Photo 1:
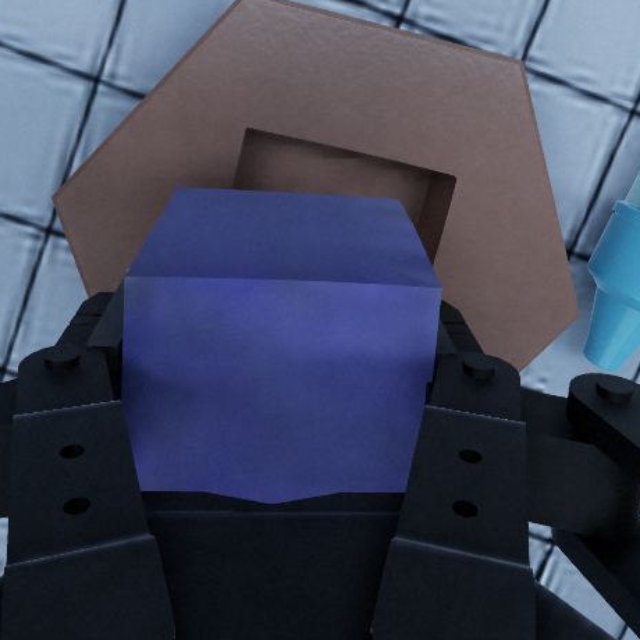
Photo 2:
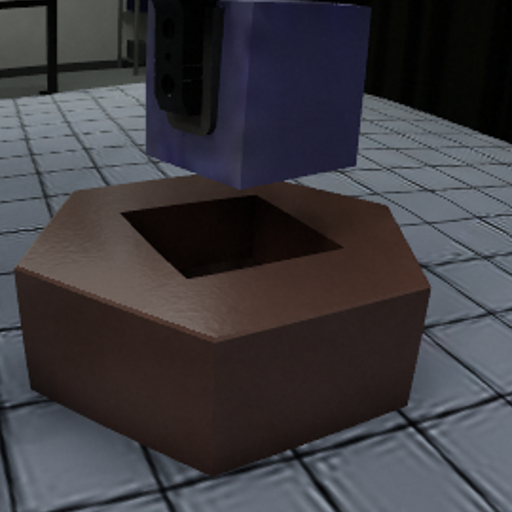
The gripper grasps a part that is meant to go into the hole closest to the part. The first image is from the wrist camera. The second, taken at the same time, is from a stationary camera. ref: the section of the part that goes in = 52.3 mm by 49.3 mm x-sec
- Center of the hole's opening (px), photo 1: (325, 259)
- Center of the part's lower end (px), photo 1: (282, 301)
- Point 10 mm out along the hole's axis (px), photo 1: (328, 272)
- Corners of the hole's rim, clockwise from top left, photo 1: (246, 125), (459, 175), (399, 382), (195, 340)
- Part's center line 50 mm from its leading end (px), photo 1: (285, 431)
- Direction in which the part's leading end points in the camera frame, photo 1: [-0.06, -0.22, 0.97]
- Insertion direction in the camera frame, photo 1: [-0.06, -0.19, 0.98]
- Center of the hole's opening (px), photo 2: (225, 229)
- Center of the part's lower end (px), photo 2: (248, 159)
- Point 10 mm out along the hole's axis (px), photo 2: (226, 200)
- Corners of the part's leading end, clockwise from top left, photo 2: (144, 155), (255, 137), (356, 166), (239, 190)
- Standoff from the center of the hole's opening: 21.4 mm
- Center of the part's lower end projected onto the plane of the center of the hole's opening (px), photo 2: (245, 219)
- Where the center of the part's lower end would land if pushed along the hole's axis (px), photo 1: (281, 269)
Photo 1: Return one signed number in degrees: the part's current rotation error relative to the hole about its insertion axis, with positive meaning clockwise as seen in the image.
-10
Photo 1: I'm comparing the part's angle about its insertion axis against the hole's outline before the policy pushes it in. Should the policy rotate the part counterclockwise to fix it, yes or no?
No.
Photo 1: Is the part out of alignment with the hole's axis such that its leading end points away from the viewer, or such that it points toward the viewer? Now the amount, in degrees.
Toward, 2°
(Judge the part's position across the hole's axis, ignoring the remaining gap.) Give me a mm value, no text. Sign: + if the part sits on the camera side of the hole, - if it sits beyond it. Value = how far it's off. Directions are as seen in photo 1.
-1.3
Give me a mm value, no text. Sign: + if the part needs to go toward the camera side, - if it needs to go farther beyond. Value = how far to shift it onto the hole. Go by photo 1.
1.3
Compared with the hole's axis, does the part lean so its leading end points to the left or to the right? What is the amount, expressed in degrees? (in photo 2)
Right, 1°
